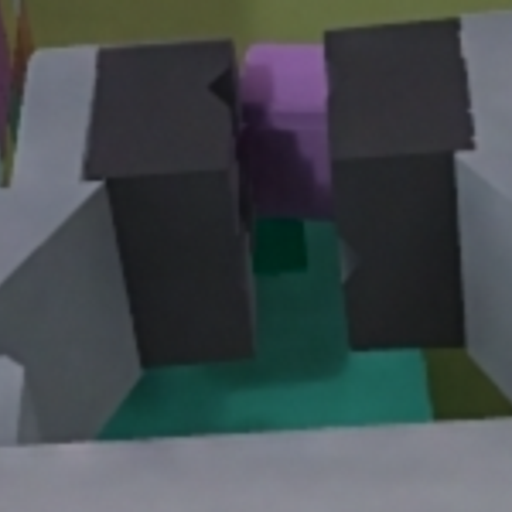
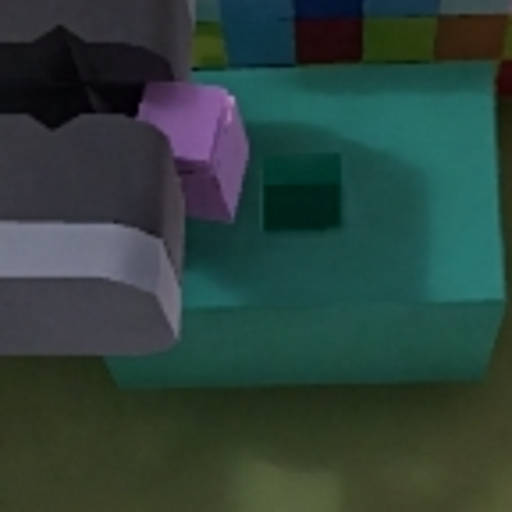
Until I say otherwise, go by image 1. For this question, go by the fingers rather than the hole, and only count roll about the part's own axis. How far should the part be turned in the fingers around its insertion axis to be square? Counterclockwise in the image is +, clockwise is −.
9°
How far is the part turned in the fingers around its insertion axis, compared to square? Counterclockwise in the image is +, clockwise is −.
-9°
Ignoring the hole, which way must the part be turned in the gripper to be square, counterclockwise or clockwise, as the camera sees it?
It must be turned counterclockwise in the gripper.
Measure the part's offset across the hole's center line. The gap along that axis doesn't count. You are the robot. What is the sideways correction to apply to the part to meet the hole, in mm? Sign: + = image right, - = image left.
-4.4 mm
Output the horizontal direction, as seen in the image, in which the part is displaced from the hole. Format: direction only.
right
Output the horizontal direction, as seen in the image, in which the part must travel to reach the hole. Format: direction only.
left
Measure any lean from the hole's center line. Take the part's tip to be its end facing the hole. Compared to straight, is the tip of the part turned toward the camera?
No
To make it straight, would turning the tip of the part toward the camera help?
Yes
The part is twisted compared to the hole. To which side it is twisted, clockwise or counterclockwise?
Clockwise
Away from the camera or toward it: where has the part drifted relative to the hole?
Toward it
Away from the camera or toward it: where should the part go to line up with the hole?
Away from it
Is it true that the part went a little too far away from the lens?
No
